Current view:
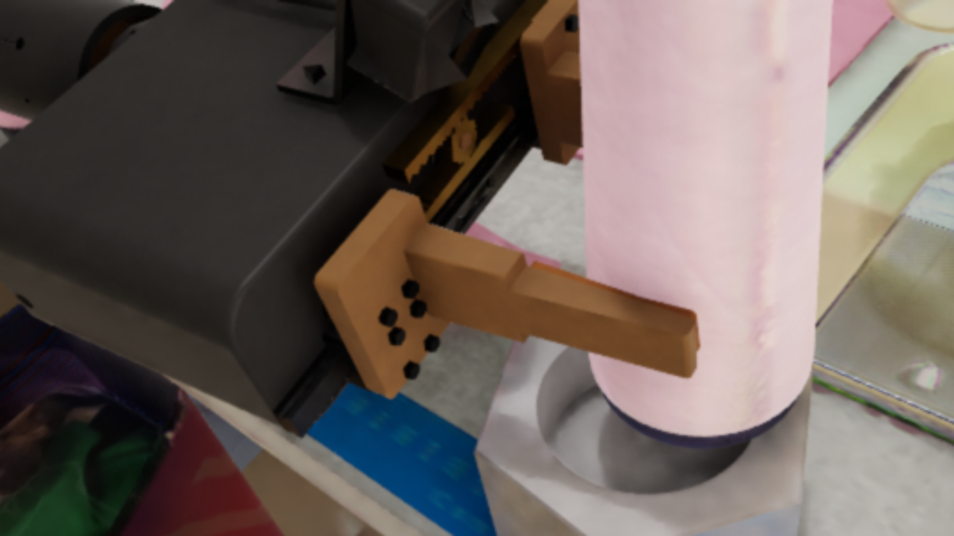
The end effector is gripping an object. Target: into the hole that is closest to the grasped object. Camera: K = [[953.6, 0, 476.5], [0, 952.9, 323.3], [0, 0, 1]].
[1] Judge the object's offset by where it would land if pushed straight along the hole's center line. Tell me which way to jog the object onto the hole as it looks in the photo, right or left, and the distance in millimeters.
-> Left, 12.1 millimeters

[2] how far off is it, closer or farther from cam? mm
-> farther, 9.2 mm
